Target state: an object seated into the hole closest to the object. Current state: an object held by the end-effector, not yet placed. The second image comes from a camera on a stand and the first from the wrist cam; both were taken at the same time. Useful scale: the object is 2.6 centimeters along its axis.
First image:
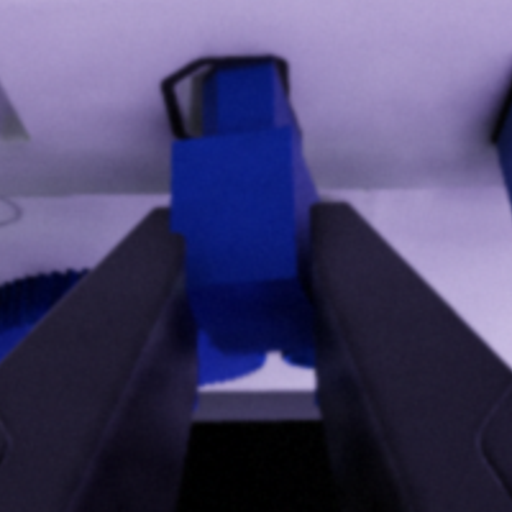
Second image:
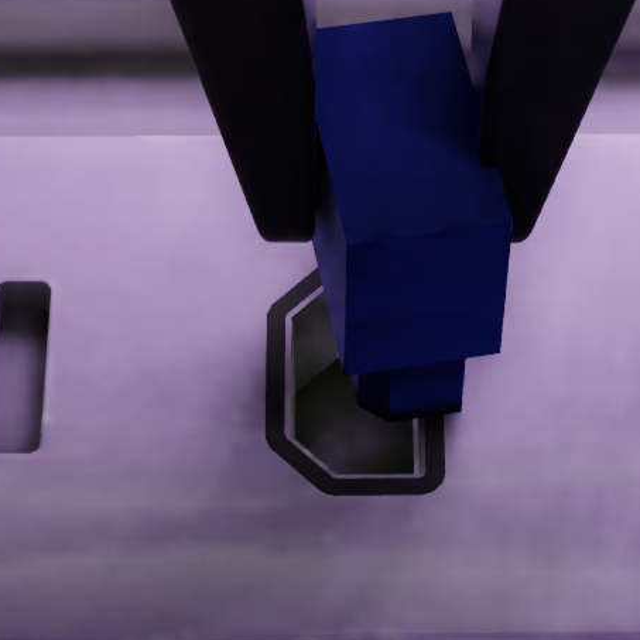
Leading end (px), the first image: [252, 100]
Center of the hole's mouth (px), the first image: [227, 108]
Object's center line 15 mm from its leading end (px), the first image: [255, 221]
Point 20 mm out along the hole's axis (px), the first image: [226, 272]
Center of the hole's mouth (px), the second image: [354, 372]
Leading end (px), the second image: [391, 337]
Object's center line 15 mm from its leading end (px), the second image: [396, 219]
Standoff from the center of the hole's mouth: 0.7 mm
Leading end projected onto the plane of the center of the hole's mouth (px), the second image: [391, 342]
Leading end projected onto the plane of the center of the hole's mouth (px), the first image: [252, 95]
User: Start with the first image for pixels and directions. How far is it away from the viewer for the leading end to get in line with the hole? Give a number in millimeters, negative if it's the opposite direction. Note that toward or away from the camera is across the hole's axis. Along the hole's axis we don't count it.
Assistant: 3.2
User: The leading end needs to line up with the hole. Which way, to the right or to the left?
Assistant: Left
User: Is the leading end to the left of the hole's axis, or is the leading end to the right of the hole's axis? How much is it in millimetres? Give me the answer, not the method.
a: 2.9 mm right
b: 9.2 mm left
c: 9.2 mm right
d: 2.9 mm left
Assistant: a
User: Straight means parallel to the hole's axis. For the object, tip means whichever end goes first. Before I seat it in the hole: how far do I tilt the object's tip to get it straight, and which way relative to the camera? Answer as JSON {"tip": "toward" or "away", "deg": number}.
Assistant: {"tip": "toward", "deg": 2.9}
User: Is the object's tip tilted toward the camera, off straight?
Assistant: No.
